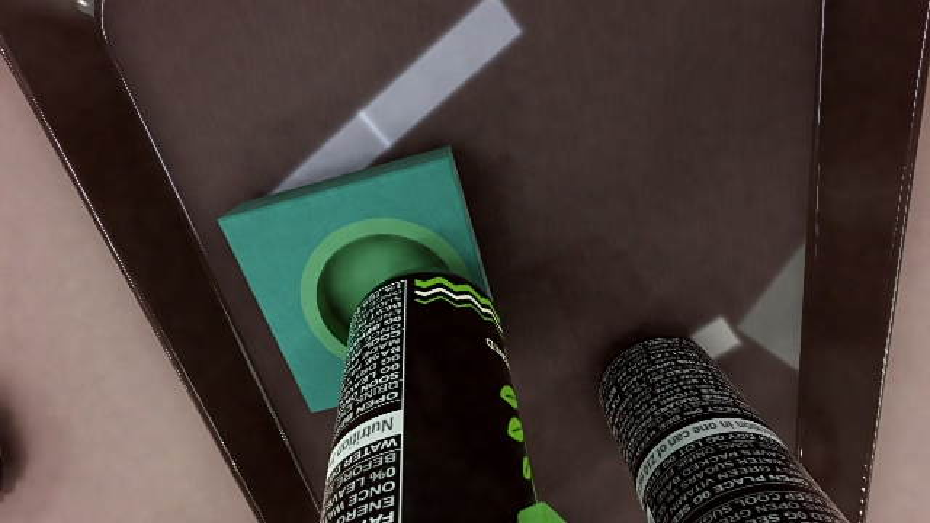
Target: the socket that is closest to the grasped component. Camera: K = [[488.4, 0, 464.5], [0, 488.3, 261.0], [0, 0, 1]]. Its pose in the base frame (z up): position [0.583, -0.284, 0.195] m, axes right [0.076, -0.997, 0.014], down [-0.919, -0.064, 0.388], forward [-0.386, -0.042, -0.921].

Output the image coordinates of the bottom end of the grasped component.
(425, 312)
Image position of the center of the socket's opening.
(387, 301)
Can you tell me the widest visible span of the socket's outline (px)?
143 px
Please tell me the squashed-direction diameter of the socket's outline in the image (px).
125 px
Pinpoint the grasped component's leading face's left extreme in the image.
(366, 305)
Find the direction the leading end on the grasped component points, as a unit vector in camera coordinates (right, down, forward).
[-0.08, -0.59, 0.81]
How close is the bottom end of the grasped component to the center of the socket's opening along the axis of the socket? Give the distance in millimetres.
8.2 mm
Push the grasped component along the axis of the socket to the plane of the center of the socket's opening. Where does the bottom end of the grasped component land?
(426, 302)
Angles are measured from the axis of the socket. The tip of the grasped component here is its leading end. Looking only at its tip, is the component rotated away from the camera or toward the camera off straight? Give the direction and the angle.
Toward the camera, 12°
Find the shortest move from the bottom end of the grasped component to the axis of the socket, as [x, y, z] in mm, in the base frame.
[-0.5, 15.0, 0.0]
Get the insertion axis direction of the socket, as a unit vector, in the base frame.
[0.00, 0.00, -1.00]
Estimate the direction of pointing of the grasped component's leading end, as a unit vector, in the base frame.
[0.22, 0.09, -0.97]
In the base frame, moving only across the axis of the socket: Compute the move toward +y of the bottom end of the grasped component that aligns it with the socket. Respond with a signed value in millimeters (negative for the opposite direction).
+15.0
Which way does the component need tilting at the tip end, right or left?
Right
